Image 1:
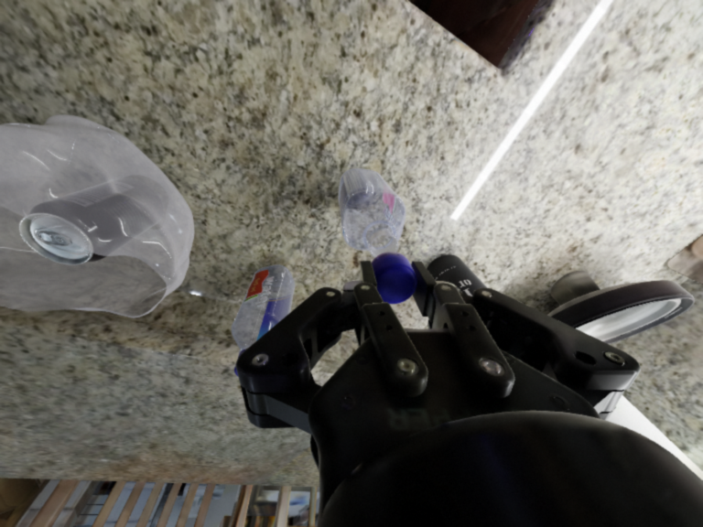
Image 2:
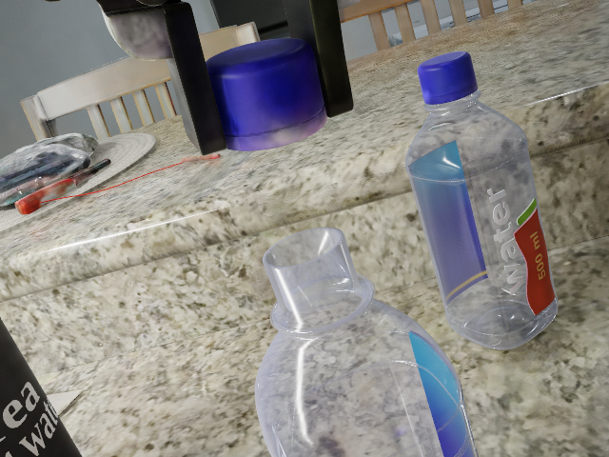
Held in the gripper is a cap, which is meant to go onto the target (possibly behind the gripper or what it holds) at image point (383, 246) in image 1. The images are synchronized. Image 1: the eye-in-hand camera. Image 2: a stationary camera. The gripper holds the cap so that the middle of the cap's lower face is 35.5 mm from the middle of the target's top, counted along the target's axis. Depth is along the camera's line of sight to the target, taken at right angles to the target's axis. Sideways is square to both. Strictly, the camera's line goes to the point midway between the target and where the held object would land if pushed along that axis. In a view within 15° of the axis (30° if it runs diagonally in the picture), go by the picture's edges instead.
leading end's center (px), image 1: [389, 271]
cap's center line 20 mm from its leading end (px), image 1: [394, 285]
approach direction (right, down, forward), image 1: [-0.09, -0.53, 0.84]
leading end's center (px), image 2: [272, 129]
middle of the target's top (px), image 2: [302, 246]
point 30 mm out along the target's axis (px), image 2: [269, 152]
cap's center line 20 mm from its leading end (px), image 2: [256, 56]
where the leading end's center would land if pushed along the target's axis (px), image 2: [311, 241]
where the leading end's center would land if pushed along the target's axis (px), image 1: [379, 247]
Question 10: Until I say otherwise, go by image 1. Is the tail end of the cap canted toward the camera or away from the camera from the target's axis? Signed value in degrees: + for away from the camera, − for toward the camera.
-9
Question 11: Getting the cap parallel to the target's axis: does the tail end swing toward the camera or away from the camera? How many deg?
away, 9°
